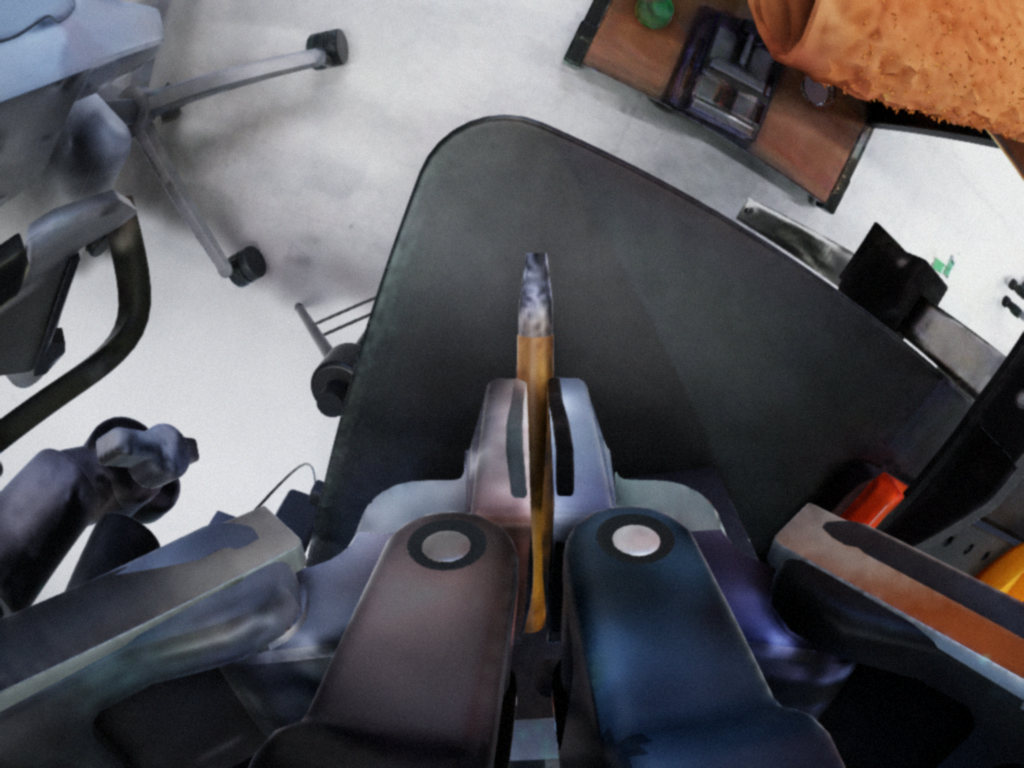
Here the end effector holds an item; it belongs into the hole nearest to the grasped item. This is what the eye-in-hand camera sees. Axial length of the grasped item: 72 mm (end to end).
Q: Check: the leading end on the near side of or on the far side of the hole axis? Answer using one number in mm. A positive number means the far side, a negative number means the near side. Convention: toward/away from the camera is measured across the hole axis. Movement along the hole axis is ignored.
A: 8
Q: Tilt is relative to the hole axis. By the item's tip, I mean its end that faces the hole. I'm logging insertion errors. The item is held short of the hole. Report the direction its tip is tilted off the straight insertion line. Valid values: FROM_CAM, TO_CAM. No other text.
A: TO_CAM
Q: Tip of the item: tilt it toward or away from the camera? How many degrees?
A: Away, 12°
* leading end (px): (529, 625)
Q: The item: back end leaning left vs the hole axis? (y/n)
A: no
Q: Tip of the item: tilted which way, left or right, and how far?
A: 9° to the left
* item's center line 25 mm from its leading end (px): (532, 524)
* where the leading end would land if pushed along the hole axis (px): (534, 648)
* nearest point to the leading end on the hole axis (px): (552, 656)
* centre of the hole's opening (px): (556, 677)
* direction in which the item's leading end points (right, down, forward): [0.00, 0.97, 0.26]
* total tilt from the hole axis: 15°
